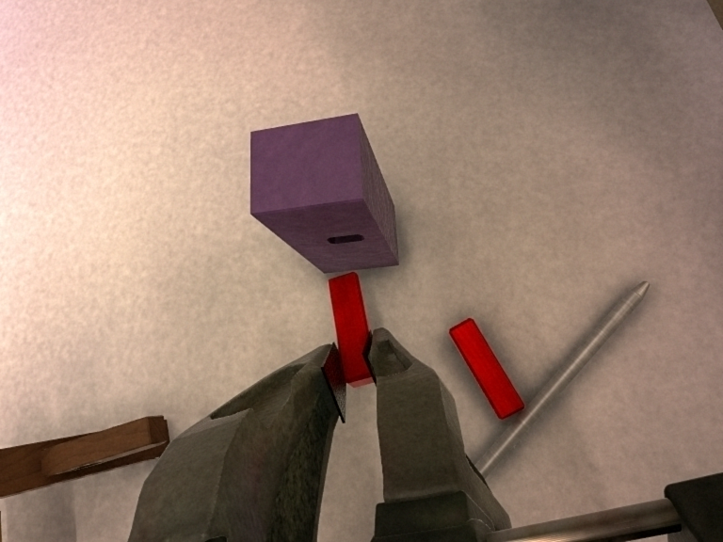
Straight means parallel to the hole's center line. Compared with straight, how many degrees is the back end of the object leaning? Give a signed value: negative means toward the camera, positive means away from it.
-13.7°
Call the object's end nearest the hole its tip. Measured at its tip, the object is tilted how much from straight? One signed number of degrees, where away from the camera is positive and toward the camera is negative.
+13.7°
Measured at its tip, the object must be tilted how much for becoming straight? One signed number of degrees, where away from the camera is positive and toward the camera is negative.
-13.7°
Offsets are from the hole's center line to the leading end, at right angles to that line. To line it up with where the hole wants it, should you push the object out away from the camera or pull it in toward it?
Pull in
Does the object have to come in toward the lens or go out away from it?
in
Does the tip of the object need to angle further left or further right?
Further right
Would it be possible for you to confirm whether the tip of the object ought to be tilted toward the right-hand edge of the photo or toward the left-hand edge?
It ought to be tilted toward the right-hand edge.
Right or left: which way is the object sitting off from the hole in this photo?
left
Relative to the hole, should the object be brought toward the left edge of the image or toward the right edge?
It should be brought toward the right edge.
